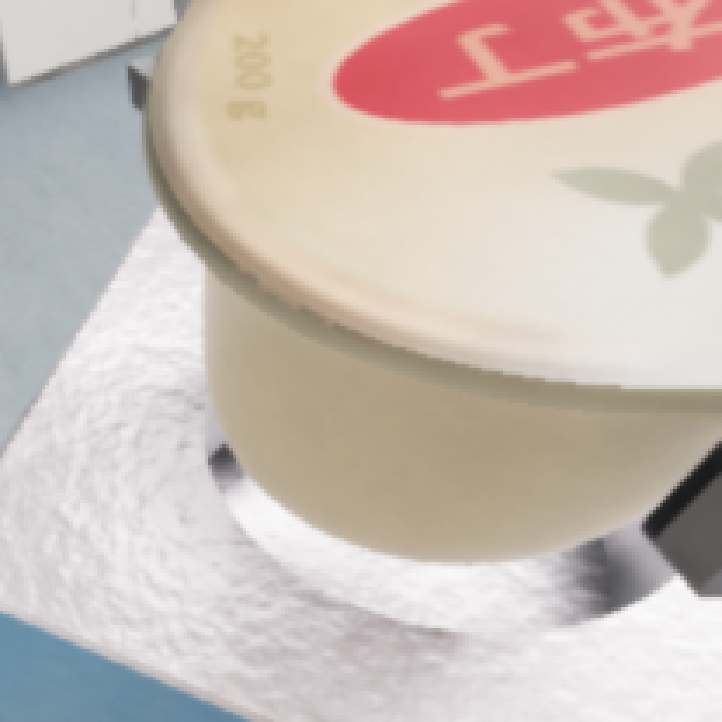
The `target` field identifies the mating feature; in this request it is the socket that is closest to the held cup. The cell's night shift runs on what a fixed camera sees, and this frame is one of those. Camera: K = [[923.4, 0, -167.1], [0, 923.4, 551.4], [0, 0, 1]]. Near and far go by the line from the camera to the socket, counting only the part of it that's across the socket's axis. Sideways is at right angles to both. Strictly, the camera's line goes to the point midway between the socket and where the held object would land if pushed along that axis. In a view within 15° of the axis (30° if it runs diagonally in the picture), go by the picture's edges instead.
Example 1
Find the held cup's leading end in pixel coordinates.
[424, 400]

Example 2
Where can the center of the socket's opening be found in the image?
[442, 430]

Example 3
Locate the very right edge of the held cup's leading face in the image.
[656, 471]

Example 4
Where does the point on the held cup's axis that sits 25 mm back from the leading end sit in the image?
[488, 264]

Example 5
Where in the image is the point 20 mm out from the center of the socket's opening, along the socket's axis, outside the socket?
[497, 330]

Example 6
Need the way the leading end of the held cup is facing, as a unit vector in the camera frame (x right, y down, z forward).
[0.24, 0.49, 0.84]

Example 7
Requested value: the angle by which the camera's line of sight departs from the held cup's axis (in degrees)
41

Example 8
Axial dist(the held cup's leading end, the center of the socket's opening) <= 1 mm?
No

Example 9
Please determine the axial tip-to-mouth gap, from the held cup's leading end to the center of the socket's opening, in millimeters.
5

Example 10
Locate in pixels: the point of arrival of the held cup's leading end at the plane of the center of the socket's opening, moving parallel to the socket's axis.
[413, 422]

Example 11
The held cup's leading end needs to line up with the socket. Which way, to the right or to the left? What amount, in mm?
4 mm right

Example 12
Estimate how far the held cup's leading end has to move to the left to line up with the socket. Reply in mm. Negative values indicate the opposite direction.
-4

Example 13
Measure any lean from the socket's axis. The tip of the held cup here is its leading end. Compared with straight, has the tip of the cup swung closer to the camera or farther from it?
farther

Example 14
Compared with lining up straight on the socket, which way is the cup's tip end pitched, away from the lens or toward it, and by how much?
Away from the lens, 2°
